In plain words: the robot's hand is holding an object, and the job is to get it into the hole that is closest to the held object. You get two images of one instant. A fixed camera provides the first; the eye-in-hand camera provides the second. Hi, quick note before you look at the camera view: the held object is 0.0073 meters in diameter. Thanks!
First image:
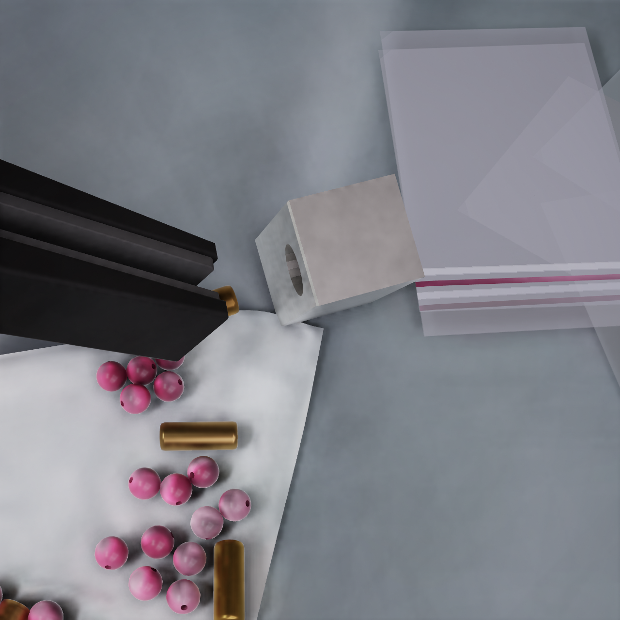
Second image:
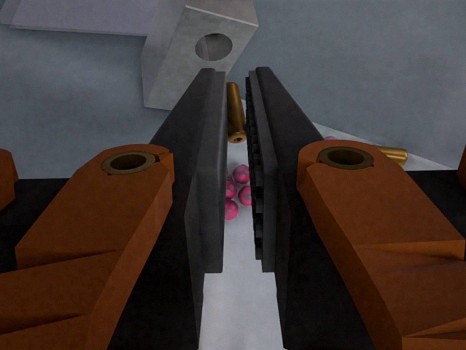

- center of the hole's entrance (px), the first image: (294, 270)
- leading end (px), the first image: (235, 298)
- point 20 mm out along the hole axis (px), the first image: (214, 291)
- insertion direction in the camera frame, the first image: [0.94, -0.26, 0.21]
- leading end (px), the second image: (227, 86)
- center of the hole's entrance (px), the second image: (213, 47)
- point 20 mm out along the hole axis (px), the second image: (222, 95)
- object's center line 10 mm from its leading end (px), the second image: (232, 113)
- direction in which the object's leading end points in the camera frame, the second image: [-0.18, -0.93, 0.33]
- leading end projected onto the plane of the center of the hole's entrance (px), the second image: (220, 50)
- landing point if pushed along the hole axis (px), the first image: (296, 281)
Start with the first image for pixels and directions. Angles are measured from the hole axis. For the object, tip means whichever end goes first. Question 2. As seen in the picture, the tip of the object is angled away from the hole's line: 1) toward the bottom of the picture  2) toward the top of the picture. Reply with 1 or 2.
2
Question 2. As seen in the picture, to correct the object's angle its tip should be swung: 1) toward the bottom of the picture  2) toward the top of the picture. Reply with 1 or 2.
1
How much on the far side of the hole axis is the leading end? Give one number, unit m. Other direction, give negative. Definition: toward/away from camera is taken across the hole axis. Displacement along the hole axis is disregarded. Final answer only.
0.0004
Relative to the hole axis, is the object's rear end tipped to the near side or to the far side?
far side
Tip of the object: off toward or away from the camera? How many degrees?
Toward, 3°
